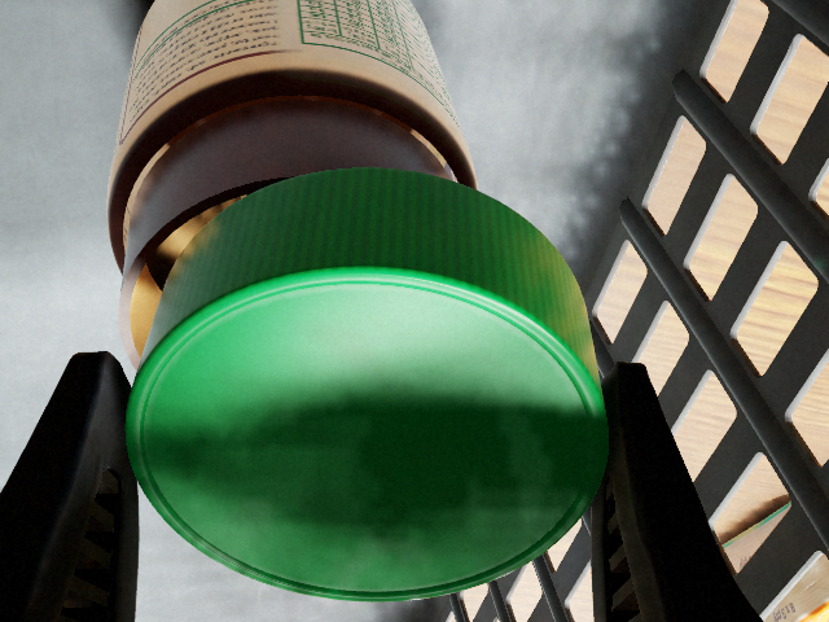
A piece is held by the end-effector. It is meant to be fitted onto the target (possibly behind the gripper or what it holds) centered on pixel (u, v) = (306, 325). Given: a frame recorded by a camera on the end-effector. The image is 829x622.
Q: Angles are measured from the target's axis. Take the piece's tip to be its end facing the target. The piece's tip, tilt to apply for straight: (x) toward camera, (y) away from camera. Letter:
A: x

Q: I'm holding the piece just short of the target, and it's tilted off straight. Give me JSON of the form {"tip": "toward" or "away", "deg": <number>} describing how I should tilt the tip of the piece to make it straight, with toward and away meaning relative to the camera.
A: {"tip": "toward", "deg": 5}

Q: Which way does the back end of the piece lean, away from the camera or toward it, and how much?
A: Toward the camera, 5 degrees.

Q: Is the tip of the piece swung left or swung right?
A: It's swung right.

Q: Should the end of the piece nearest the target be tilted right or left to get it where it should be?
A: left

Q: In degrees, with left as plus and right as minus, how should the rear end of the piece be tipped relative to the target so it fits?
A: -8°

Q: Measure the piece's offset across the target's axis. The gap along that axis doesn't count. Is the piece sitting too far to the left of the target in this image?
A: No
